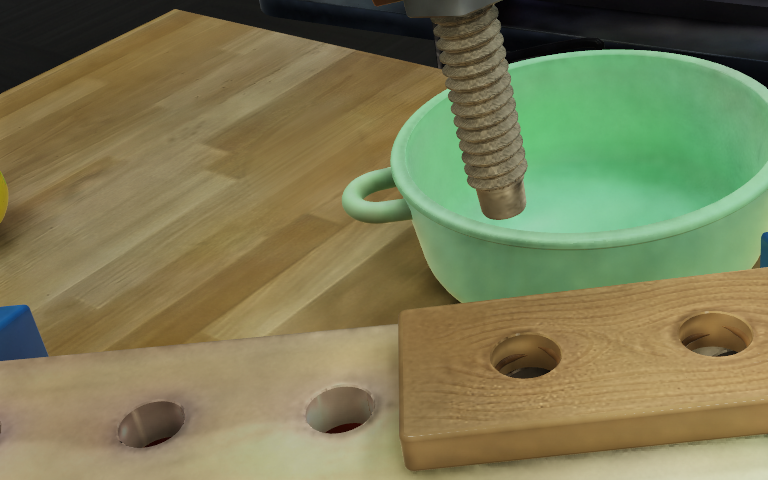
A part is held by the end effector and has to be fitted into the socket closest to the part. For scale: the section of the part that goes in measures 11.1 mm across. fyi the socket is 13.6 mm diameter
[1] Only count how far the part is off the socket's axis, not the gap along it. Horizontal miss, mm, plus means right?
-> -1.1 mm
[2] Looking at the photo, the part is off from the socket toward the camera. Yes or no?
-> No
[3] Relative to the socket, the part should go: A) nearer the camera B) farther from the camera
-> A
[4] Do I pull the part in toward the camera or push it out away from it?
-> Pull it in toward the camera, 5.2 mm.
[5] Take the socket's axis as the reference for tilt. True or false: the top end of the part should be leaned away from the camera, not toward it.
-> False
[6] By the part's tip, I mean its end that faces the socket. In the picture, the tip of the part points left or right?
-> right
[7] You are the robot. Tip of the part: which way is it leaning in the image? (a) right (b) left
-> a
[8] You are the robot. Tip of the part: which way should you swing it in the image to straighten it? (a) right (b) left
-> b
